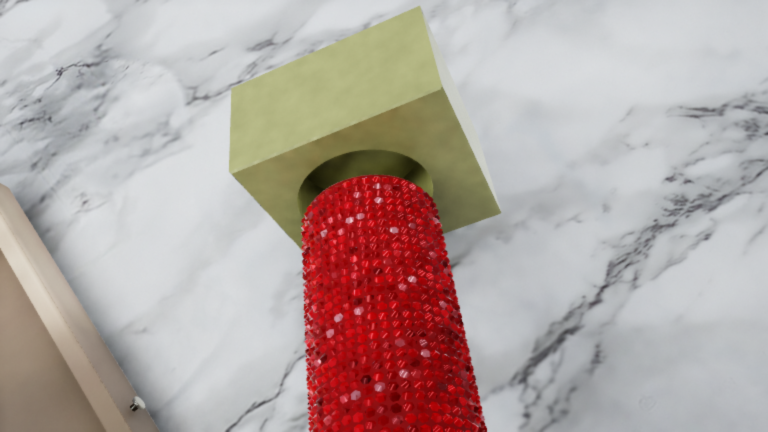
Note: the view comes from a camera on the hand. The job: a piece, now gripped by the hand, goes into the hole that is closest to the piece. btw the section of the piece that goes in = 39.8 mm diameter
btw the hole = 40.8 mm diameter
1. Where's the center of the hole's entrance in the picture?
x=365, y=198

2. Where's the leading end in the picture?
x=369, y=217

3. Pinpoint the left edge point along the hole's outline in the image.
x=298, y=208

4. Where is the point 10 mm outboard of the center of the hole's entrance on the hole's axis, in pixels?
x=369, y=224

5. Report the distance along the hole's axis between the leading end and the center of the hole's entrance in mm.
9.3 mm

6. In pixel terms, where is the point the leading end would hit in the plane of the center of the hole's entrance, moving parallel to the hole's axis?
x=365, y=193

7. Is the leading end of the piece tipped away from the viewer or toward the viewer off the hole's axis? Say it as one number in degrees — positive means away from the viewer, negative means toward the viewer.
0.7

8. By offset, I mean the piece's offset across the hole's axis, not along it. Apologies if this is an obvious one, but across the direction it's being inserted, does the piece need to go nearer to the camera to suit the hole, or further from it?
further
